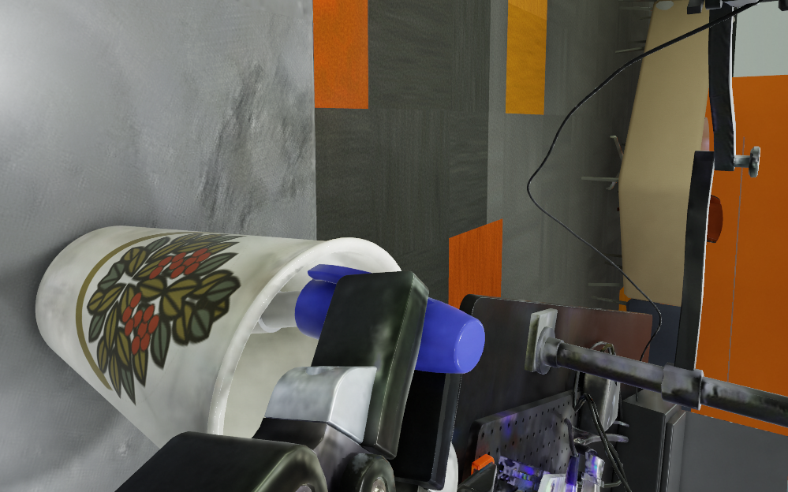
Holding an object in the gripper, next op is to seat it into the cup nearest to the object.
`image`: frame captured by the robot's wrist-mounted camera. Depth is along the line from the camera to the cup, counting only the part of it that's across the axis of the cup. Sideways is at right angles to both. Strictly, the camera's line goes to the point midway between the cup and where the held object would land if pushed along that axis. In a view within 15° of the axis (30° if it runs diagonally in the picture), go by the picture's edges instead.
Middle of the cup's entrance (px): (338, 383)
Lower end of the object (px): (318, 305)
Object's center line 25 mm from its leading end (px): (385, 323)
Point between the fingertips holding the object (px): (406, 306)
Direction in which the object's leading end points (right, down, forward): [-0.76, -0.02, 0.65]
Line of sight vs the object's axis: 44°
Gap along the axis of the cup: 3.7 mm
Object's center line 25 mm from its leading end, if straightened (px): (389, 325)
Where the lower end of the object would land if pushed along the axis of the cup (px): (309, 302)
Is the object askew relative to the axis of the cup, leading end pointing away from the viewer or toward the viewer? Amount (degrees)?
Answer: 4° away
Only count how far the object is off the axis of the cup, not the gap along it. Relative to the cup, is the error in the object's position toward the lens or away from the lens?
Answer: Toward the lens
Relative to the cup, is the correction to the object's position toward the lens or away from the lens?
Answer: Away from the lens
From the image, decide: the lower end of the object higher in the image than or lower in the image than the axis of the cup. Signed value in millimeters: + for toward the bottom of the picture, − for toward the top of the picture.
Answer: -19.0
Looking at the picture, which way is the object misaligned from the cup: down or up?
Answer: Up
